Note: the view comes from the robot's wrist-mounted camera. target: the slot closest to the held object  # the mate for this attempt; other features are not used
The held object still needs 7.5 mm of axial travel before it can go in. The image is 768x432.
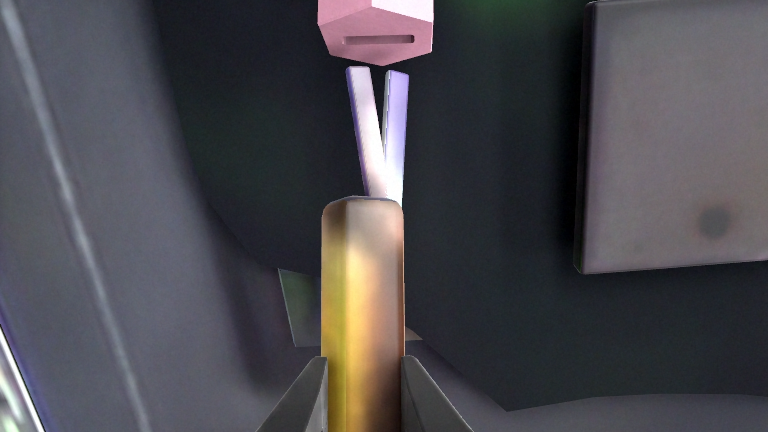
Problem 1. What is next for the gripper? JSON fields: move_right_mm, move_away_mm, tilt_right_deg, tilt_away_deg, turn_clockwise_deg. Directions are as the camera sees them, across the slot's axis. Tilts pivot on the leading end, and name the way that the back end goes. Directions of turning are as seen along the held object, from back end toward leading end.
{"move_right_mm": -0.1, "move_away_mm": -0.4, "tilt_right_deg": 0, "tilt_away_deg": -1, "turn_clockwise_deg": -30}

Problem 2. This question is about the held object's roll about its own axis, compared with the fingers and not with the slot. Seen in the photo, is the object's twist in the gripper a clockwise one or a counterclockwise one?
It's a clockwise twist.

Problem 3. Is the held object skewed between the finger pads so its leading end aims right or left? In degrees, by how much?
0 degrees

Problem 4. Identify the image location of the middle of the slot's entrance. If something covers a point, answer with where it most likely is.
(377, 39)

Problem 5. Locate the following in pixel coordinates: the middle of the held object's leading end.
(378, 68)

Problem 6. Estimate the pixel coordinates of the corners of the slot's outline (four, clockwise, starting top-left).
(340, 36), (414, 34), (414, 43), (342, 45)

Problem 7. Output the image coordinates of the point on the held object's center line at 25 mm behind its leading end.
(378, 165)

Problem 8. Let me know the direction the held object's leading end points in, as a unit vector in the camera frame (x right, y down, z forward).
[0.00, -0.99, 0.11]

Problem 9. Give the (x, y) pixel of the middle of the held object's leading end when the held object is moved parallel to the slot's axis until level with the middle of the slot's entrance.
(378, 40)
